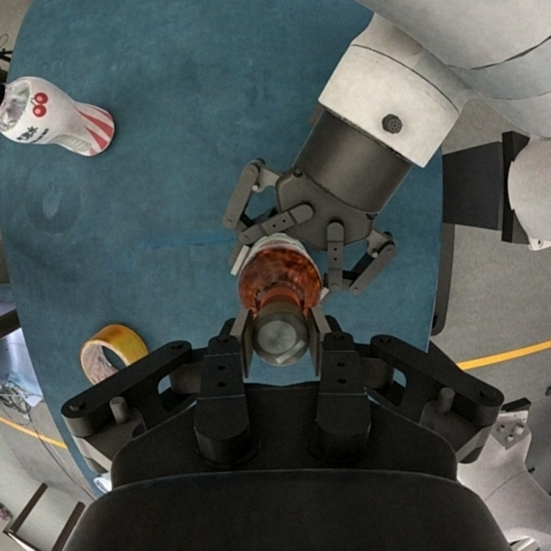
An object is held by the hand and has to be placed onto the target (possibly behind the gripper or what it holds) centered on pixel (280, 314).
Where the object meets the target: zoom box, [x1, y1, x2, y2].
[220, 270, 320, 370]
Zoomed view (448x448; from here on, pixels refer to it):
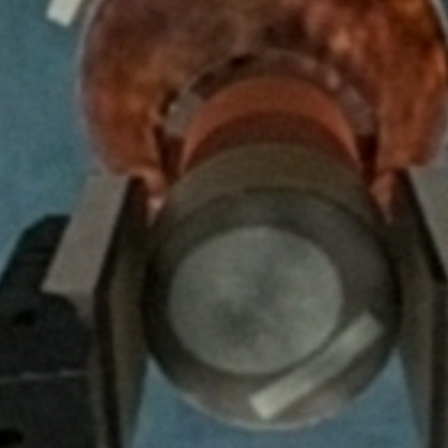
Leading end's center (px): [270, 263]
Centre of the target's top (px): [271, 198]
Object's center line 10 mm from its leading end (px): [271, 291]
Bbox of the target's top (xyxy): [177, 109, 364, 281]
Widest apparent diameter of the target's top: 187 px
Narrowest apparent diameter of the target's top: 172 px
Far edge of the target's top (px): [275, 282]
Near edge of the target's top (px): [266, 109]
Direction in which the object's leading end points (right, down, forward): [0.00, -0.14, 0.99]
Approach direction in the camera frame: [0.00, -0.23, 0.97]
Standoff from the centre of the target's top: 16 mm
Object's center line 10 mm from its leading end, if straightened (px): [271, 298]
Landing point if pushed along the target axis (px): [268, 215]

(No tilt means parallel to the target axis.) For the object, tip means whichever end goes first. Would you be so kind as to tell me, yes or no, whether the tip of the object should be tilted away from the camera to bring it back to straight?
No

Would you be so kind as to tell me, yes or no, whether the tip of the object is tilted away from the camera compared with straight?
Yes

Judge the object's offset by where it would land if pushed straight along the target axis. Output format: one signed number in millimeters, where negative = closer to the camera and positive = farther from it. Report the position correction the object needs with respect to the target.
-2

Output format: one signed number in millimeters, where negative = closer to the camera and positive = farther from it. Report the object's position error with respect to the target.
2

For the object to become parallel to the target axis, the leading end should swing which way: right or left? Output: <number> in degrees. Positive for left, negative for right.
0.0
